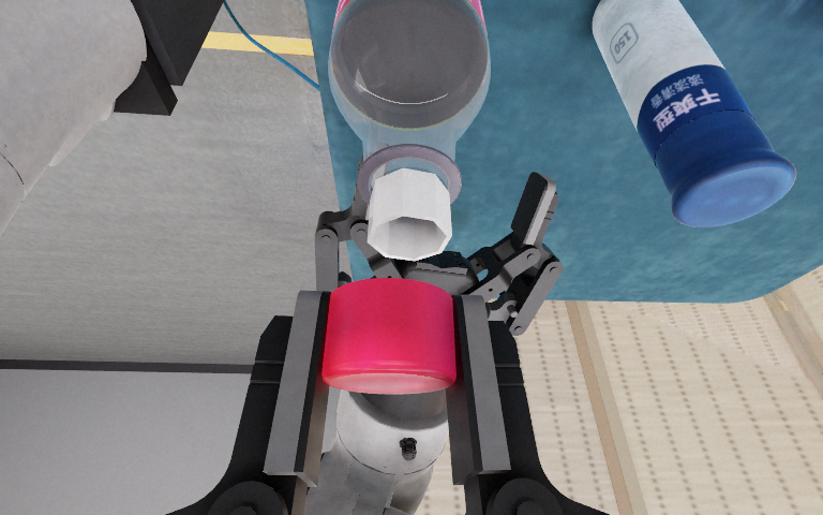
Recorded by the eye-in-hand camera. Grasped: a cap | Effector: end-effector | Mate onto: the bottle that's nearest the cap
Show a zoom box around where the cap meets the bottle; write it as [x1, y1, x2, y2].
[210, 120, 590, 500]
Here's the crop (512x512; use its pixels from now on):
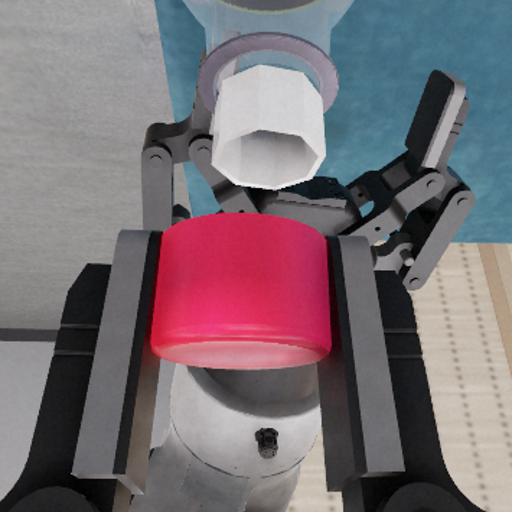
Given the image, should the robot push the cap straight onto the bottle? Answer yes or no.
No. Tilt the cap's back end 4 deg nearer to the camera, pivoting on its leading end. Shift the cap 4.3 mm to the right and 5.9 mm further from the camera. Then guide it straight on.
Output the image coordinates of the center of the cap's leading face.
[244, 247]
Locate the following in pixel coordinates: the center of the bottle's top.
[267, 160]
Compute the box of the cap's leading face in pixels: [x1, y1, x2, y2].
[160, 212, 327, 273]
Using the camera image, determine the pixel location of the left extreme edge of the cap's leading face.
[161, 245]
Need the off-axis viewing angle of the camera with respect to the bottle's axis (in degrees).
56 deg
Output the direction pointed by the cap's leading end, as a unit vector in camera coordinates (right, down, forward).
[0.01, -0.89, 0.46]
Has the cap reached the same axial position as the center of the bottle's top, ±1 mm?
No
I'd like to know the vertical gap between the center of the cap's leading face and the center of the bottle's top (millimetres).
23.1 mm
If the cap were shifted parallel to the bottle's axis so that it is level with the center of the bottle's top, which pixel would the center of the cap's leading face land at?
[247, 143]
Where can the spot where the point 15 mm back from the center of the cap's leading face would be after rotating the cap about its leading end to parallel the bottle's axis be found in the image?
[241, 330]
